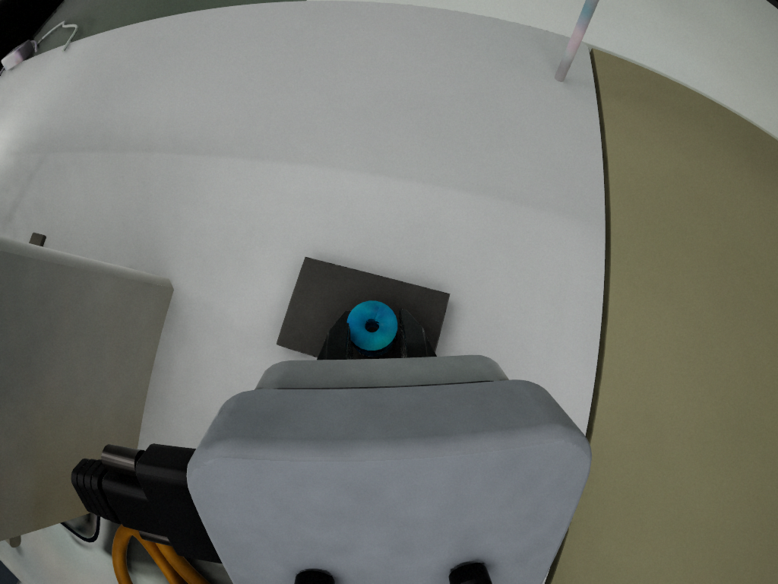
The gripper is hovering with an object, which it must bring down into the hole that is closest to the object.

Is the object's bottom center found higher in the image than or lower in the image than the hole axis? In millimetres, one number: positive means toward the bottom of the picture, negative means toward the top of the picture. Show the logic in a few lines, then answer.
Bottom at x=372, y=333, hole at x=374, y=336
Gap along the axis ≈ 9.2 mm
Pushed straight in, it lands at x=374, y=336
Its miss has a component of 0.2 px toward the bottom of the picture
Scale that way ≈ 2.12 px/mm
Offset = 0.2 / 2.12 = 0.1 mm
Answer: +0.1
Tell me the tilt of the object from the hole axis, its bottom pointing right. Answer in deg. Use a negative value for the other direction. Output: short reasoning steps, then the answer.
Bottom at x=372, y=333
10 mm back along its center line: x=372, y=328
If it were straight, that would be at x=370, y=330
The difference has a component of 1.4 px right
At about 2.39 px/mm, that's 1.4 / 2.39 = 0.6 mm
Its top leans asin(0.6 / 10) = 3° that way, so its bottom points left
Answer: -3
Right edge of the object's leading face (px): x=396, y=333
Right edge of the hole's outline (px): x=397, y=336
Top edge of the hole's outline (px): x=374, y=313
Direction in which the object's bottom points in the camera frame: [-0.02, 0.31, 0.95]
